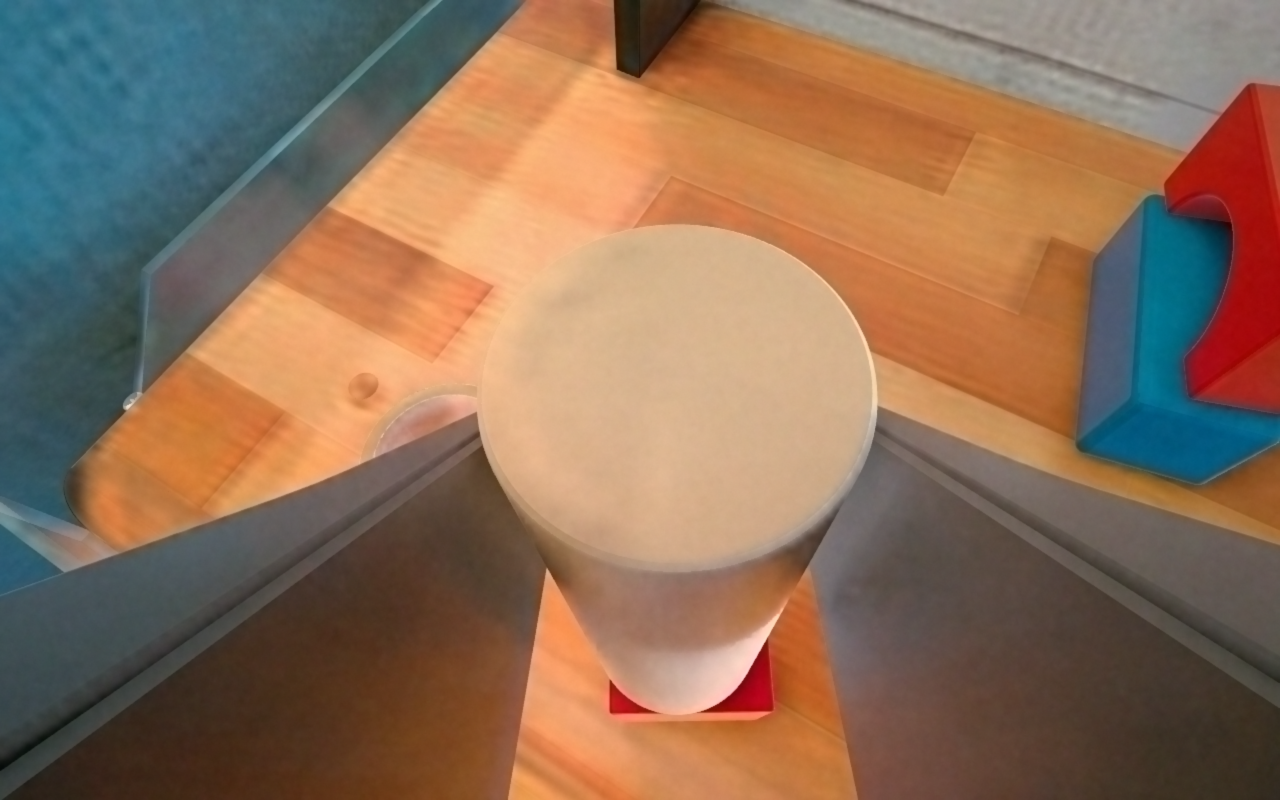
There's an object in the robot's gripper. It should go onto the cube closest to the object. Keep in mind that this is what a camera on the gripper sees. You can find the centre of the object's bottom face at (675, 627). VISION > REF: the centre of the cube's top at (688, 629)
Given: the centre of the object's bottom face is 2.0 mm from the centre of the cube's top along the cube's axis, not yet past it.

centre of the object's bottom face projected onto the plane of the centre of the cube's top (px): (675, 629)
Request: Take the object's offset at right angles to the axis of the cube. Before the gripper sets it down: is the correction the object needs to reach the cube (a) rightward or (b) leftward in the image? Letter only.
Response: a
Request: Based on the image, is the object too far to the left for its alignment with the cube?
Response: Yes
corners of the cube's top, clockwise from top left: (609, 553), (761, 550), (776, 712), (608, 715)
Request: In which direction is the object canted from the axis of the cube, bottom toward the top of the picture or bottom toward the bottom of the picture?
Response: down
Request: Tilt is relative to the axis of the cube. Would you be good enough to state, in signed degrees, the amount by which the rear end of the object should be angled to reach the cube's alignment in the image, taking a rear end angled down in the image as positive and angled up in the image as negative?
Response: +2°
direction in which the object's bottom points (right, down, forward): [0.04, 0.48, 0.88]
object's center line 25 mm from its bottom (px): (675, 593)
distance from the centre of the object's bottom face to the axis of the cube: 2.3 mm
